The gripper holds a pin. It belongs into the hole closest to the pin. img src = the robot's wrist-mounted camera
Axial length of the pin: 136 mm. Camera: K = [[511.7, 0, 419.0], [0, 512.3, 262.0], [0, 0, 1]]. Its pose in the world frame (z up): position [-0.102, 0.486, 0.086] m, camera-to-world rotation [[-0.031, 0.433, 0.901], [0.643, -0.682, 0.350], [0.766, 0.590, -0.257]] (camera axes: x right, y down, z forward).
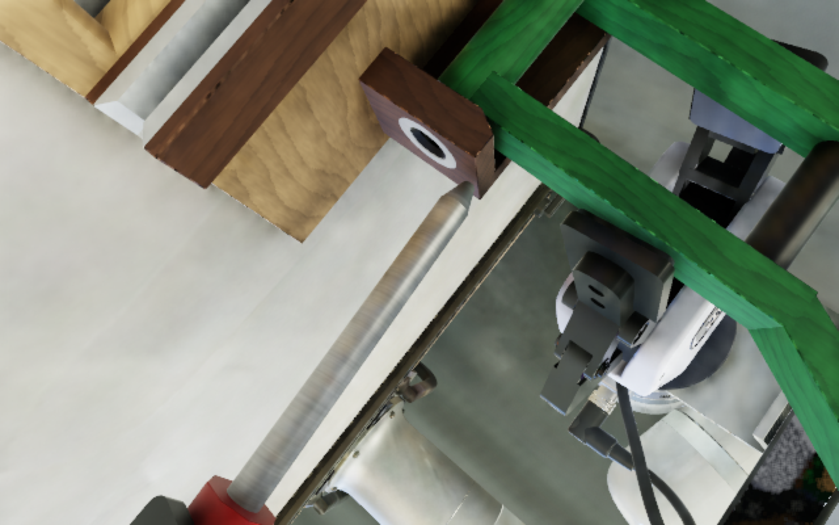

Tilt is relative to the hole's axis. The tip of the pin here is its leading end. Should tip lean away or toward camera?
toward
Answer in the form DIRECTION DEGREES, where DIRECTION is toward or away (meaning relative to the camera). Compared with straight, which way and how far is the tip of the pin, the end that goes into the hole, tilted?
away 11
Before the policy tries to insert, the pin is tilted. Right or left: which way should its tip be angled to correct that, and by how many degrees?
Right, 3 degrees
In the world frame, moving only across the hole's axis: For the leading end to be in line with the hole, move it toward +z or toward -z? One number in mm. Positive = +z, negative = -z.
-17.5
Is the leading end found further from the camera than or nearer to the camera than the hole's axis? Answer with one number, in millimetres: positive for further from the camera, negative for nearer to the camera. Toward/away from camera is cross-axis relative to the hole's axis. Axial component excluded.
-6.1
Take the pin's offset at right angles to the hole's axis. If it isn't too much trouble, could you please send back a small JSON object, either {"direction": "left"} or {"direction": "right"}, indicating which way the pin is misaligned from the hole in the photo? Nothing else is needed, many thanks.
{"direction": "right"}
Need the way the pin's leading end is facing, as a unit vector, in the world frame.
[-0.14, 0.99, -0.10]
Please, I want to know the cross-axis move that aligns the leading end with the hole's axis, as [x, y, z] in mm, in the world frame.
[0.2, 0.2, -17.5]
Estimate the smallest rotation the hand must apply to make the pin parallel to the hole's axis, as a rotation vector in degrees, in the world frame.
[6, 2, 9]
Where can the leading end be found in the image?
(469, 184)
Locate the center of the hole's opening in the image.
(427, 143)
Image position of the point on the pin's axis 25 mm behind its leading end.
(418, 255)
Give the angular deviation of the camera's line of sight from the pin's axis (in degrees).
66
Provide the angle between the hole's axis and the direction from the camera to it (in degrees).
75
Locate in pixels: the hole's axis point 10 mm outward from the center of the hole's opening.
(405, 169)
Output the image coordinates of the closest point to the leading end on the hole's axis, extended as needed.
(421, 150)
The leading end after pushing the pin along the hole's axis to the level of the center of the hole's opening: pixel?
(476, 176)
